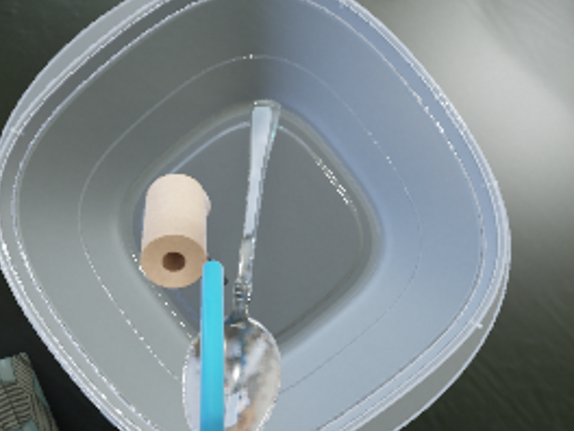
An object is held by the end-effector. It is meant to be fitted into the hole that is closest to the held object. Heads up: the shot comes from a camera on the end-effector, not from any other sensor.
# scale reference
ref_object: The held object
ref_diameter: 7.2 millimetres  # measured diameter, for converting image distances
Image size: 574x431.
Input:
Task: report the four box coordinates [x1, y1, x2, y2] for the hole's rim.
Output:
[161, 251, 185, 271]

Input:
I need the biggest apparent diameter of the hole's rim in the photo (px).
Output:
24 px

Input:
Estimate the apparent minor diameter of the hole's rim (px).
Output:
20 px

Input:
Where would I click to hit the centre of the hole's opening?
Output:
x=173, y=261

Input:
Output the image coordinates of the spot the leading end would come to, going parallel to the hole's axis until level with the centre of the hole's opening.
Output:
x=212, y=254

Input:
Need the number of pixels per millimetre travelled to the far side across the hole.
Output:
2.3

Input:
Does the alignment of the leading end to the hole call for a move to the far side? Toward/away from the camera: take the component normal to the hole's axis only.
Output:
yes

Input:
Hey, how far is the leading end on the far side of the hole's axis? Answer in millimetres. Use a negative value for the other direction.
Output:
-3.2

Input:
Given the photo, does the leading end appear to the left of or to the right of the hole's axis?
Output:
right

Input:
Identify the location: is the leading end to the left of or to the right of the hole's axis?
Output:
right

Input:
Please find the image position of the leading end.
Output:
x=212, y=267

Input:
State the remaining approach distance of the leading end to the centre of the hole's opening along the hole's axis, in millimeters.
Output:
8.1 mm

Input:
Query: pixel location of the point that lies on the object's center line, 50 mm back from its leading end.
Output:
x=212, y=378

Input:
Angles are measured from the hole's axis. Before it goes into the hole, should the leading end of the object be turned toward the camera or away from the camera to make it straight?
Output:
away

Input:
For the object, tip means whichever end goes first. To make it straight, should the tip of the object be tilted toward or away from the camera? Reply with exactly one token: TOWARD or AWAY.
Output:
AWAY
